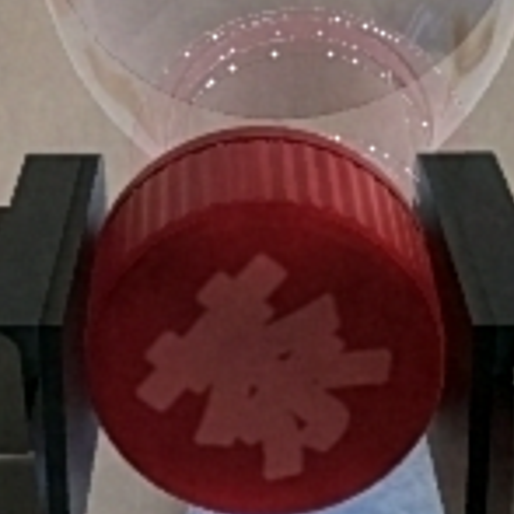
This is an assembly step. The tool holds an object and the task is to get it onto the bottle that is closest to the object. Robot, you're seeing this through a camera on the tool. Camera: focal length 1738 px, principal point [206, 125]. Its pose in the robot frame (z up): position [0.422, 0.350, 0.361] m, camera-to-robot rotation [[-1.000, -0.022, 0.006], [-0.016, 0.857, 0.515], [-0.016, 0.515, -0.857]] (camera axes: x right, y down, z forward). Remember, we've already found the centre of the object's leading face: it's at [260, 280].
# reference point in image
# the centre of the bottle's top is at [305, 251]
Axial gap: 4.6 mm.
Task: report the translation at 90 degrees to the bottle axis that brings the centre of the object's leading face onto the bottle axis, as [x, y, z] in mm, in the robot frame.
[-4.1, 0.0, 0.0]
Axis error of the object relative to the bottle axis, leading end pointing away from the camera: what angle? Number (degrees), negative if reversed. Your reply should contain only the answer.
+9
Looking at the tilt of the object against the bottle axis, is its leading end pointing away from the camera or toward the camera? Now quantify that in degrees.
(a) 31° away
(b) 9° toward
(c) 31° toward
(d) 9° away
d
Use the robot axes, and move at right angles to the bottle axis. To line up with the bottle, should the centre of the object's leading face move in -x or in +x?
-x
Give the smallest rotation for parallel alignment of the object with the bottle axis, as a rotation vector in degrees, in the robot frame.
[-9, 0, 0]
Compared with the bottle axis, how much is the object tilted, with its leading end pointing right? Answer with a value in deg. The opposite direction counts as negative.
-1
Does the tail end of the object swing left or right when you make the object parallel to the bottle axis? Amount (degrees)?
left, 1°
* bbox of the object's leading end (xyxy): [92, 124, 429, 426]
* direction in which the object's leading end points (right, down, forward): [0.01, -0.37, 0.93]
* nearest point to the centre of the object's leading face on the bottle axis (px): [307, 281]
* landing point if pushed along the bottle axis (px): [260, 250]
